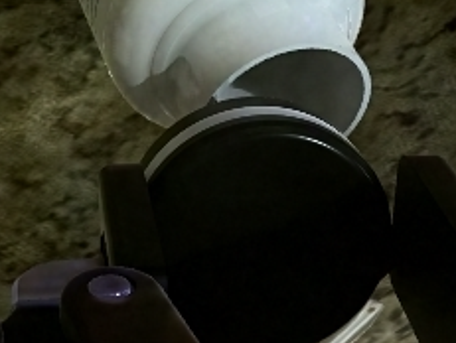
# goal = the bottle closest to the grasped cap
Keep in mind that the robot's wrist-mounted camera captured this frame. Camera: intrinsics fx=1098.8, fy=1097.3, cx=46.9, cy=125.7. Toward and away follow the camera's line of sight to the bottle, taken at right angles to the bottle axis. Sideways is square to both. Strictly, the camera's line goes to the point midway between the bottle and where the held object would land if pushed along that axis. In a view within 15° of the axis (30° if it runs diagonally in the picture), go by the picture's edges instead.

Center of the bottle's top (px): (284, 114)
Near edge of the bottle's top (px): (257, 57)
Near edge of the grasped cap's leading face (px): (189, 111)
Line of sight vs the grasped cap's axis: 26.0°
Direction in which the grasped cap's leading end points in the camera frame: [-0.03, -0.32, 0.95]
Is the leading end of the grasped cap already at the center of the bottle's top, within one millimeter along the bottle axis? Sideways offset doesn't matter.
No
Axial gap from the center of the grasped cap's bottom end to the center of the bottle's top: 16 mm
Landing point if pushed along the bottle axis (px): (214, 145)
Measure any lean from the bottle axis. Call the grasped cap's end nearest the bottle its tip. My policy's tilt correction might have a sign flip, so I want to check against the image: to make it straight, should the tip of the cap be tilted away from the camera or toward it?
The tip should be tilted toward the camera.
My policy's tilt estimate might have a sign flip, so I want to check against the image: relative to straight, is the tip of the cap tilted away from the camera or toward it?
The tip is tilted away from the camera.
